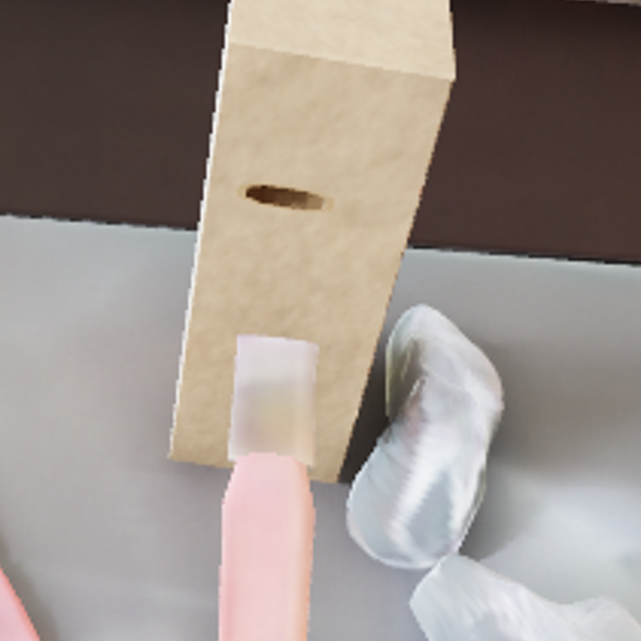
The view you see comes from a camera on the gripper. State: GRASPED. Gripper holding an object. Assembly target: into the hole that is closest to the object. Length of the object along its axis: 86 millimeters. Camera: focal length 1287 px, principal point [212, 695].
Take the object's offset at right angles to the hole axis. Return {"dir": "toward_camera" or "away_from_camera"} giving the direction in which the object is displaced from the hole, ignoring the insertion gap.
{"dir": "toward_camera"}
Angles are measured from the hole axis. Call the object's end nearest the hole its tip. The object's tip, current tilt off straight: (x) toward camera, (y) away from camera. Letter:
x
